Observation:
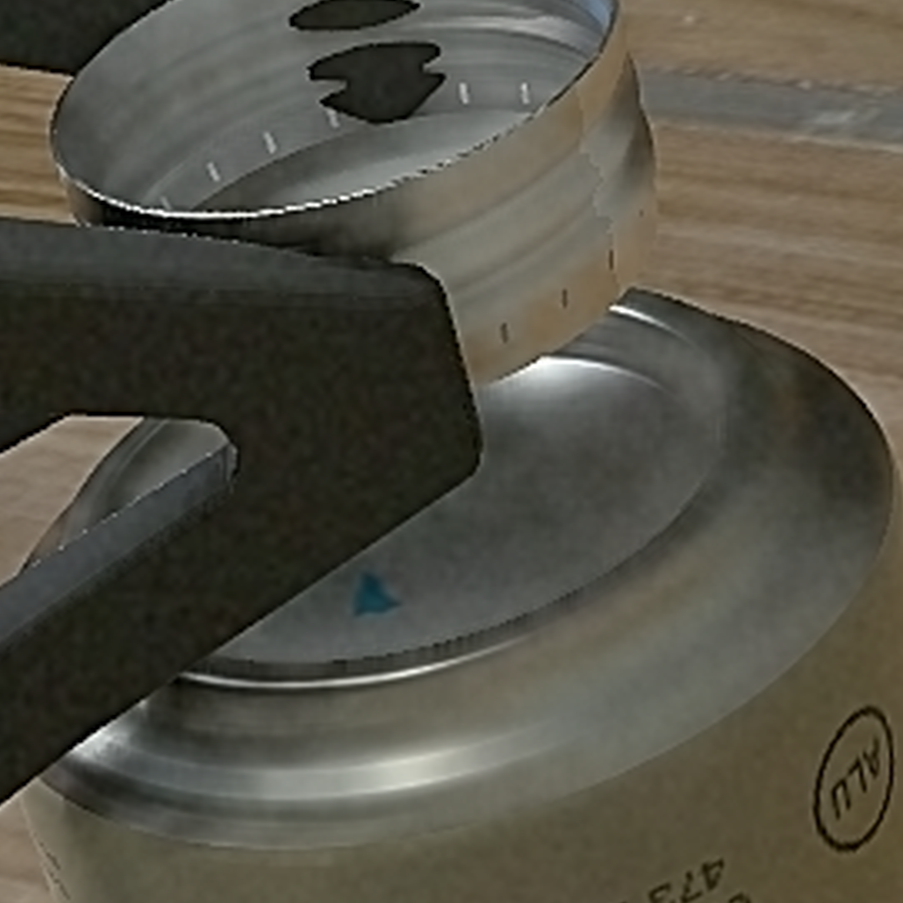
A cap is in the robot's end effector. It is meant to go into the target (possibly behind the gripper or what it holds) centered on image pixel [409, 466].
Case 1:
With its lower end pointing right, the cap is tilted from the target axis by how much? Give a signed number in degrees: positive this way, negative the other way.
0
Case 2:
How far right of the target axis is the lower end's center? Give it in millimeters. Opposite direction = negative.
3
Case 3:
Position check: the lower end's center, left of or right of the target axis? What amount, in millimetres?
3 mm right
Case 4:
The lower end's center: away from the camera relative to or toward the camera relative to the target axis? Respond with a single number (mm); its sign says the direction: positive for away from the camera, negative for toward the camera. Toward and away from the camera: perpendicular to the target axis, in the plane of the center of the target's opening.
-1
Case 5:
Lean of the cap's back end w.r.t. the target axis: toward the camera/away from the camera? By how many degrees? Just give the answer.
1 degree toward
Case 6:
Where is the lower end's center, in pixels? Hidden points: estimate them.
[394, 279]
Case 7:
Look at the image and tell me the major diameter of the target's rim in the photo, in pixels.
636
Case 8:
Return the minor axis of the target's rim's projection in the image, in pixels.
319
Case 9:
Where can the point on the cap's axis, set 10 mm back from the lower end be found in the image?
[358, 153]
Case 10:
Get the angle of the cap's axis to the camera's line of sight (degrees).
61
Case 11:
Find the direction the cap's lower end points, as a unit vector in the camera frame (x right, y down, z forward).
[0.23, 0.83, 0.51]
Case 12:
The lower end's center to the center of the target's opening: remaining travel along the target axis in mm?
15 mm
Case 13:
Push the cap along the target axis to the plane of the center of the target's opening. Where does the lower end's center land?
[447, 462]
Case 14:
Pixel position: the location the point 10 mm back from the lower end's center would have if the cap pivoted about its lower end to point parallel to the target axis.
[357, 151]
